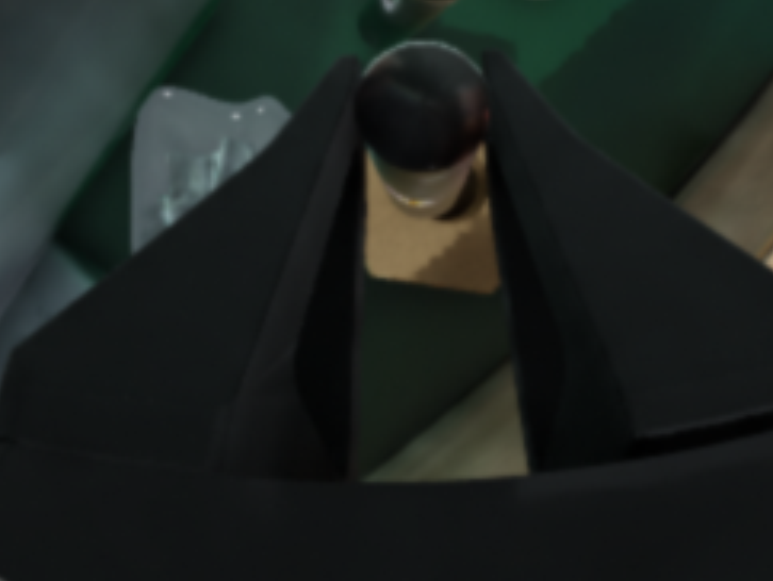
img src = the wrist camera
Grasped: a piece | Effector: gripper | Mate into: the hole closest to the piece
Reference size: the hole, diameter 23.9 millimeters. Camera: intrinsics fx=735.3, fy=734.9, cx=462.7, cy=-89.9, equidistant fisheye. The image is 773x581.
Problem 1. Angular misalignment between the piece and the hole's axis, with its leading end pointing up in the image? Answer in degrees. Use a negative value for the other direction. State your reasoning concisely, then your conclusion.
Leading end at [423, 183]
50 mm back along its center line: [423, 155]
If it were straight, that would be at [460, 180]
The difference has a component of 24.9 px up in the image
At about 4.81 px/mm, that's 24.9 / 4.81 = 5.2 mm
Its tail end leans asin(5.2 / 50) = 6° that way, so its leading end points down in the image
Answer: -6
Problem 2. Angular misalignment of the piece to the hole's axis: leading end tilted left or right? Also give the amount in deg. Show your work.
Leading end at [423, 183]
50 mm back along its center line: [423, 155]
If it were straight, that would be at [460, 180]
The difference has a component of 37.2 px left
At about 4.84 px/mm, that's 37.2 / 4.84 = 7.7 mm
Its tail end leans asin(7.7 / 50) = 9° that way, so its leading end points right
Answer: Right, 9°
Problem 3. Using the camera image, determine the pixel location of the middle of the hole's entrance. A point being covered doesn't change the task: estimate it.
[451, 184]
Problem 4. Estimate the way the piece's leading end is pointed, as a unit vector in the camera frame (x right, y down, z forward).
[-0.05, 0.47, 0.88]
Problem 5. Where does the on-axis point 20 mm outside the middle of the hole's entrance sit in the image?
[465, 183]
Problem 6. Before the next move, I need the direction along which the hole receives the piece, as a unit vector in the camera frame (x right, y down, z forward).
[-0.21, 0.37, 0.91]
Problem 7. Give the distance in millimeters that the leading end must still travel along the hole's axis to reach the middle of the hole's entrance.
Unclear from nearly end-on: about 15 to 38 mm. A side view would help.
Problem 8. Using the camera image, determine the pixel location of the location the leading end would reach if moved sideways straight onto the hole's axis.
[466, 183]
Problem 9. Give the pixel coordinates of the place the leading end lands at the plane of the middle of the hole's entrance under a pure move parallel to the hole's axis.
[412, 184]
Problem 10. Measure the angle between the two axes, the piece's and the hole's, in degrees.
11°
